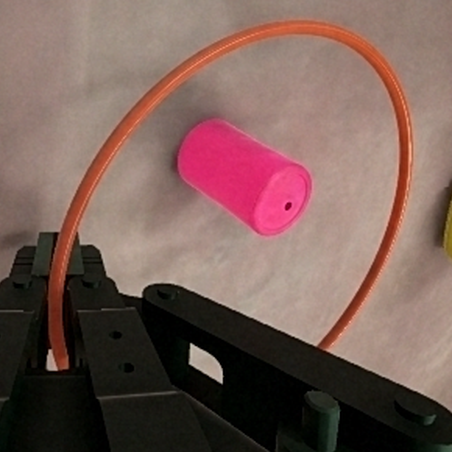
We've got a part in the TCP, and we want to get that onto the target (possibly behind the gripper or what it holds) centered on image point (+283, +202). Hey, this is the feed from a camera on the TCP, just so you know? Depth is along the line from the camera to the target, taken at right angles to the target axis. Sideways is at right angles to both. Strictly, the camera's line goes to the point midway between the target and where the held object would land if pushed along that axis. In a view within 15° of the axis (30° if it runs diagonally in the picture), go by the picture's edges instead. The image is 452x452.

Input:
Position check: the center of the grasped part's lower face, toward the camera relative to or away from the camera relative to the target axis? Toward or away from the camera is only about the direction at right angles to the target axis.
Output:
Toward

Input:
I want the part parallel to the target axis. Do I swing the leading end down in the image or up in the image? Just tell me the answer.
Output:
Up

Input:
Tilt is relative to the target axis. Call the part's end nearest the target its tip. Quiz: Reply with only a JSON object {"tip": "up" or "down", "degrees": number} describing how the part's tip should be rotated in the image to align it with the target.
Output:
{"tip": "up", "degrees": 3}

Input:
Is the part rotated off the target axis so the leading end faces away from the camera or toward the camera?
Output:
Away

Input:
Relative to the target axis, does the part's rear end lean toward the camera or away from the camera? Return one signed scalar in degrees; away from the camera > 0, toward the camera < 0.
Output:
-2

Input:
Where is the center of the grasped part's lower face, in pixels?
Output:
(254,250)

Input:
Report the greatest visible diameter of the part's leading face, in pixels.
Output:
457 px

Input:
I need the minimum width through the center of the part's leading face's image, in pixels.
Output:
296 px

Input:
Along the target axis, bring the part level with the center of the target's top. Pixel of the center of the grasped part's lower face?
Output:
(240,240)

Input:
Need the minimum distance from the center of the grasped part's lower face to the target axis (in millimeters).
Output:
20 mm
